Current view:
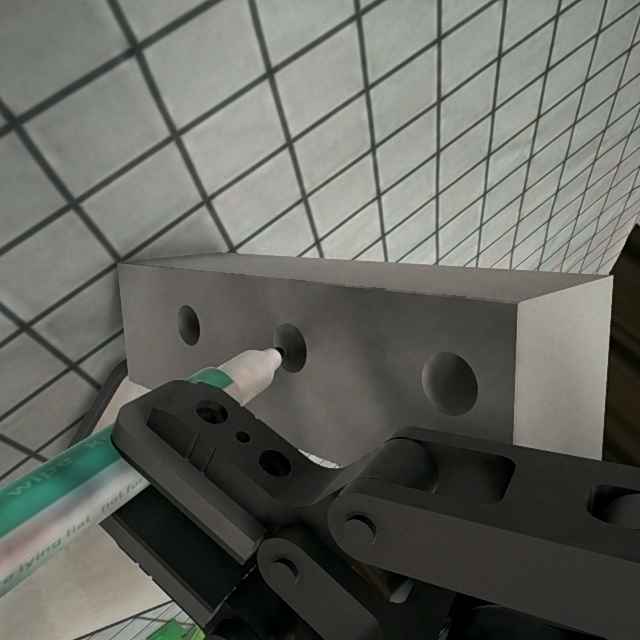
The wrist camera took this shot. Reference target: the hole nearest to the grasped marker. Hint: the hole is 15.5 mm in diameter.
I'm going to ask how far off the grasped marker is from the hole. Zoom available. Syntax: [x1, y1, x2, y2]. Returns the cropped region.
[130, 210, 340, 420]
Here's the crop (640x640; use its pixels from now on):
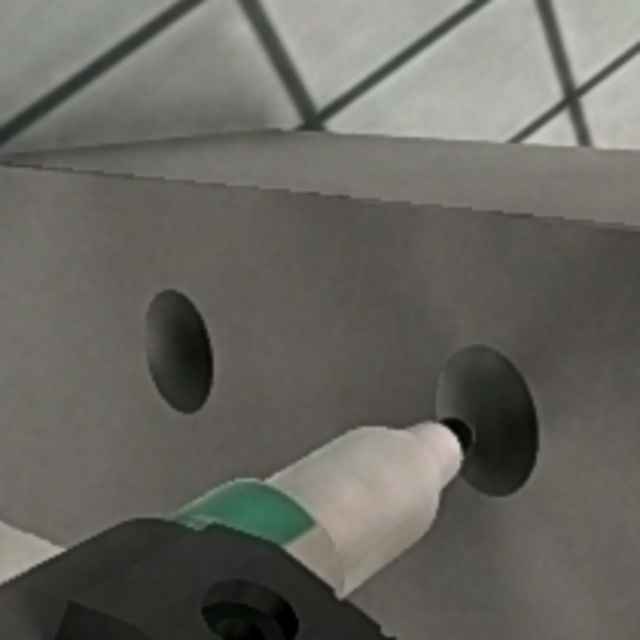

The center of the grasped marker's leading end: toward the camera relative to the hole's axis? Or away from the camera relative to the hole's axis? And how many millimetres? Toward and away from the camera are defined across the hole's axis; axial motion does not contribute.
away, 2.3 mm

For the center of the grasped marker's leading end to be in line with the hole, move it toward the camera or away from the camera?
toward

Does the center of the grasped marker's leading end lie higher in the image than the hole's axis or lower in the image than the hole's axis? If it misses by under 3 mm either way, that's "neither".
neither

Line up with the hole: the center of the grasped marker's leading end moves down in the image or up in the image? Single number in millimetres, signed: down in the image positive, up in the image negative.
-0.2

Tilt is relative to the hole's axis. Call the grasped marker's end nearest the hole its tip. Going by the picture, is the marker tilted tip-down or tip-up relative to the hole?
tip-up

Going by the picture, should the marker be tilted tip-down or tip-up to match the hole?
tip-down

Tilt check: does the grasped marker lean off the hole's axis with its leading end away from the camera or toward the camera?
away

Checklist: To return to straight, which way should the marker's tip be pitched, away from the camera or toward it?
The tip should be pitched 17° toward the camera.
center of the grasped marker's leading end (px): (469,427)
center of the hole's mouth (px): (485,421)
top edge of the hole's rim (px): (466,346)
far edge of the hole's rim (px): (439,433)
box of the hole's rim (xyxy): [436, 344, 538, 496]
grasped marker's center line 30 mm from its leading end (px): (299,542)
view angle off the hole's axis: 50°
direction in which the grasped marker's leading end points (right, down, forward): [0.44, -0.29, 0.85]
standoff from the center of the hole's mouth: 0.4 mm
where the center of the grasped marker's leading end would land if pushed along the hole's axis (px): (472,427)
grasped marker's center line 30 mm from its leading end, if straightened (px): (216,492)
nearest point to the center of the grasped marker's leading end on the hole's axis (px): (482,421)
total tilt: 20°
